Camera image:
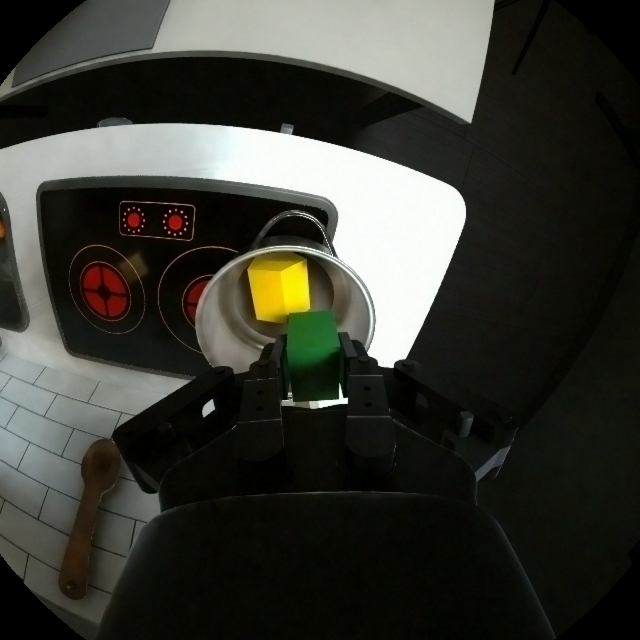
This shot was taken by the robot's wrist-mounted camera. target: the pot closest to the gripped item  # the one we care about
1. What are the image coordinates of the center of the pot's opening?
[286, 335]

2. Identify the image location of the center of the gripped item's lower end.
[312, 337]

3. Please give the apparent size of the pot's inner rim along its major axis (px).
172 px

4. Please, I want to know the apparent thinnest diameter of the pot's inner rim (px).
144 px

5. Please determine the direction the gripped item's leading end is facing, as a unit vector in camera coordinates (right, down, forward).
[-0.06, -0.50, 0.86]

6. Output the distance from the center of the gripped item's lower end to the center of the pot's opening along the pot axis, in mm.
7 mm

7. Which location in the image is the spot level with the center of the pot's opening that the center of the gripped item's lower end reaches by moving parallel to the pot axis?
[311, 331]

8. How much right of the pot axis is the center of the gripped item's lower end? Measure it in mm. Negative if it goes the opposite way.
17

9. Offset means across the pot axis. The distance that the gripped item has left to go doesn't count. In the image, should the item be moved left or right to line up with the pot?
Left

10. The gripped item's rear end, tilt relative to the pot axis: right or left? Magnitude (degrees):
Left, 3.8 deg

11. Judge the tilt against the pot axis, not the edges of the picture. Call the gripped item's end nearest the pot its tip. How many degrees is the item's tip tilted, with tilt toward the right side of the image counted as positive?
3.8°

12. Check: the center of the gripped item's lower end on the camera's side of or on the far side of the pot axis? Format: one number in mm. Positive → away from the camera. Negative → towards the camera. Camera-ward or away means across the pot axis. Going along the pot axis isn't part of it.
-1
